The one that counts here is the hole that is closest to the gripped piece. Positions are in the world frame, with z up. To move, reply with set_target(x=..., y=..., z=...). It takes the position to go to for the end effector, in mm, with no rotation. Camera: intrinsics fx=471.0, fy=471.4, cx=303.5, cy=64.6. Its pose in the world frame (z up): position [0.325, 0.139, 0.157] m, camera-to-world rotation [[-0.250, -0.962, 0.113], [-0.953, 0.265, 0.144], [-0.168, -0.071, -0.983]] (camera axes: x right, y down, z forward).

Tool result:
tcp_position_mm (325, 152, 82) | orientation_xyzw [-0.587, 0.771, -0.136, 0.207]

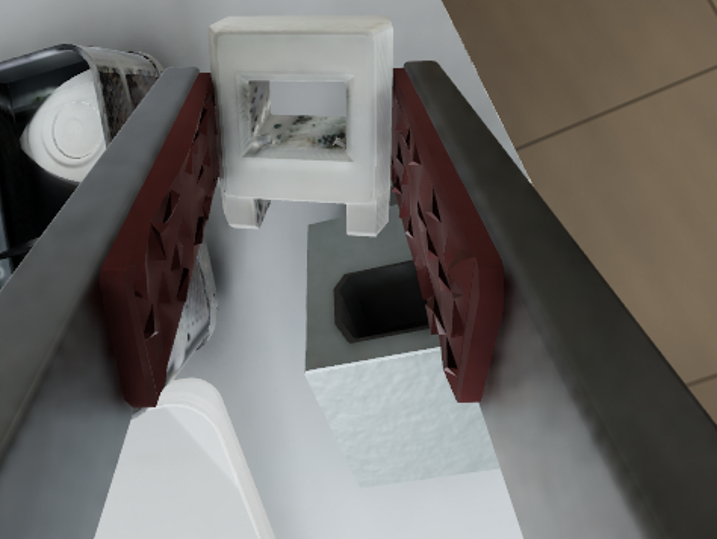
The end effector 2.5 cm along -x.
set_target(x=300, y=152, z=82)
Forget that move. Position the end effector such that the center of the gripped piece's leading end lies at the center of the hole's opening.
set_target(x=299, y=142, z=52)
